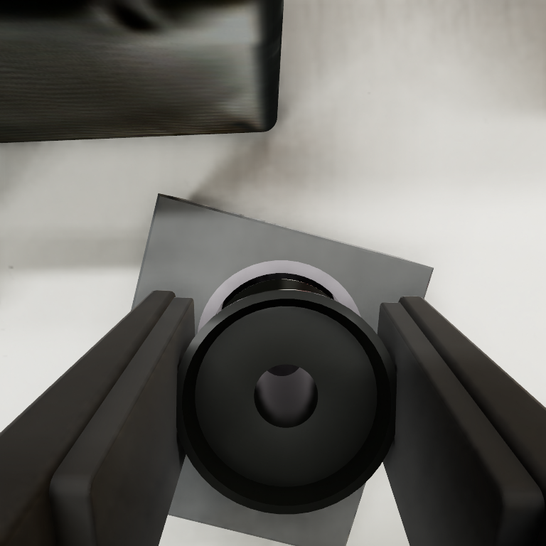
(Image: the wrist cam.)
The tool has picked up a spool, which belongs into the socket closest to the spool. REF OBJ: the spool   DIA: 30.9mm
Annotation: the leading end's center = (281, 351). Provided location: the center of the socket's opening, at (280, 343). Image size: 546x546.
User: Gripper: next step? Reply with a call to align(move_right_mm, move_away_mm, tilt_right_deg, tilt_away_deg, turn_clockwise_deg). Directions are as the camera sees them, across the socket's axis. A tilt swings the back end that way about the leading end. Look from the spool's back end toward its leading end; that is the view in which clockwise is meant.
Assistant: align(0.0, -0.8, 0, 5, 0)
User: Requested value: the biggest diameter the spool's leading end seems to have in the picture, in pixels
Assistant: 144
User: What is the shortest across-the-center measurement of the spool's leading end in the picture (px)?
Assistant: 142
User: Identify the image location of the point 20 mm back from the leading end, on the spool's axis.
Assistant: (283, 375)
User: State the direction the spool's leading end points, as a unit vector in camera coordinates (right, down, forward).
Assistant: [0.00, -0.03, 1.00]
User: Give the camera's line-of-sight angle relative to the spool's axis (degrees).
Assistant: 11.9
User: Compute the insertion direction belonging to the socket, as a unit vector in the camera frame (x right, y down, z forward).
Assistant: [0.00, -0.12, 0.99]
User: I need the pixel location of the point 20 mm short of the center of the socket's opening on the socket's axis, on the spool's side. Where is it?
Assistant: (283, 376)
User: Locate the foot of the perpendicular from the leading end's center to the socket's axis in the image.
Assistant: (281, 347)
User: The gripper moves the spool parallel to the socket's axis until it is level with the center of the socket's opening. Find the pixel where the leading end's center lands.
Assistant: (281, 347)
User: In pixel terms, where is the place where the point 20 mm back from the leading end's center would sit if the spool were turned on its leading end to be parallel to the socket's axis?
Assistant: (284, 387)
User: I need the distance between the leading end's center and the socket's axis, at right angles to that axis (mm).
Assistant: 0.8
